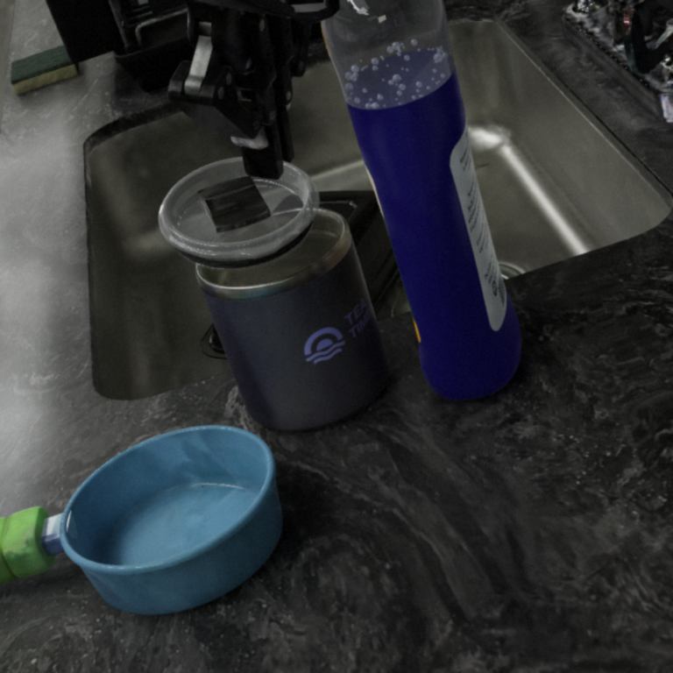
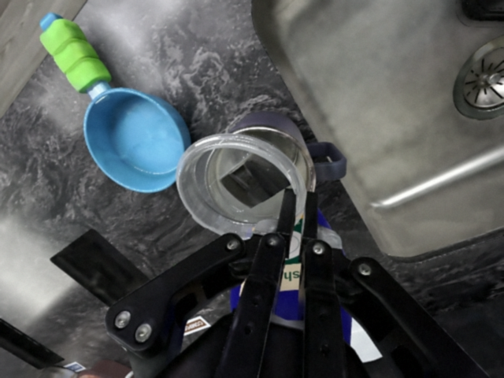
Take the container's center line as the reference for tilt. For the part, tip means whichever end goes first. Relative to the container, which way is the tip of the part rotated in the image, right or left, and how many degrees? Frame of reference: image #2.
Right, 2 degrees

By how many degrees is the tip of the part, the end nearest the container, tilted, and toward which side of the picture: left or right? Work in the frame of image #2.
2° to the right

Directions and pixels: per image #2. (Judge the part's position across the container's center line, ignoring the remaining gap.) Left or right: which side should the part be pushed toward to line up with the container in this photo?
right

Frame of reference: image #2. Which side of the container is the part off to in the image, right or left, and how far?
Left, 10.7 mm

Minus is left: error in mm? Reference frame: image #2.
-10.7 mm

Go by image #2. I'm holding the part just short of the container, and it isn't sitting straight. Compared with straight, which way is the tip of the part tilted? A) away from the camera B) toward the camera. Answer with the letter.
B

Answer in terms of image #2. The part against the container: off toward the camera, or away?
toward the camera
